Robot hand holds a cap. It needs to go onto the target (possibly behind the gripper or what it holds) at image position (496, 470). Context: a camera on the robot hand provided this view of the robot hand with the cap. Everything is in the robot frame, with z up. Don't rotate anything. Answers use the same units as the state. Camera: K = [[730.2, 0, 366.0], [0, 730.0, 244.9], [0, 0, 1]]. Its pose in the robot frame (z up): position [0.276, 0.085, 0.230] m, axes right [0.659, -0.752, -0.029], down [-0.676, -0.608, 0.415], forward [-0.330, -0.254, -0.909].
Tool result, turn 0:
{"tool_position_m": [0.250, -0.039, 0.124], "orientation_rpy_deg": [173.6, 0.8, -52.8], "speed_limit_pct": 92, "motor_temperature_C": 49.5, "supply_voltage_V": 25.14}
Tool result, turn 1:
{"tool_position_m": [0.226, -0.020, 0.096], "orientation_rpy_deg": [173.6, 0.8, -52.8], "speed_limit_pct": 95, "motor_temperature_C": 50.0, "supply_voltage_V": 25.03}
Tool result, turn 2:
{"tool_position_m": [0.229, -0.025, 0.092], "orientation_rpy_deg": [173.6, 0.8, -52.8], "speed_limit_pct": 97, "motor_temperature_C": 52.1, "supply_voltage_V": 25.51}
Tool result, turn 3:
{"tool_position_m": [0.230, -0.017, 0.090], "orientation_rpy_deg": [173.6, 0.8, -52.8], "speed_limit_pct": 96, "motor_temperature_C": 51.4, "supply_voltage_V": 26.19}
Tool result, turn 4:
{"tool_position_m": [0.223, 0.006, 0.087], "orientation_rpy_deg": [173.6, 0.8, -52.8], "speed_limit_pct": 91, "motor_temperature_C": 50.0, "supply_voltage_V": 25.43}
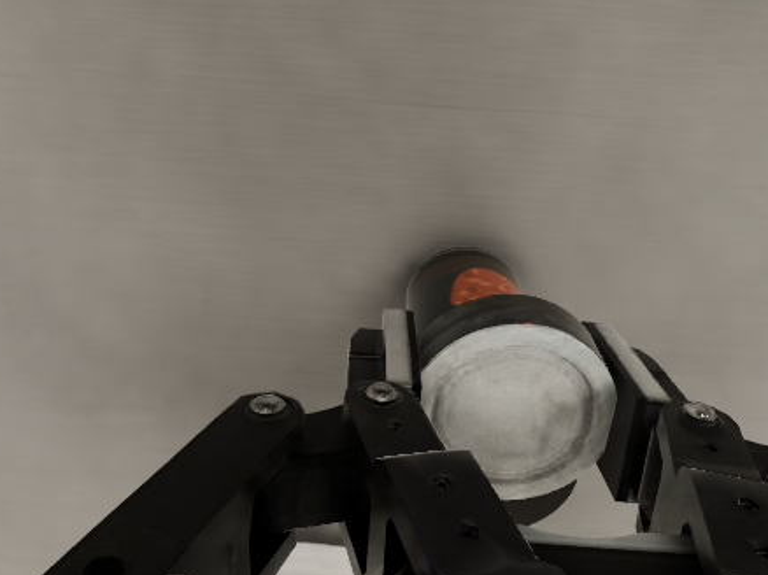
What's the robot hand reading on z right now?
0.087
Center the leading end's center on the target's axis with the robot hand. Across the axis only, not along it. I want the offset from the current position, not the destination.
[-0.025, -0.026, 0.000]
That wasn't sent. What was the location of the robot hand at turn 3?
[0.230, -0.017, 0.090]
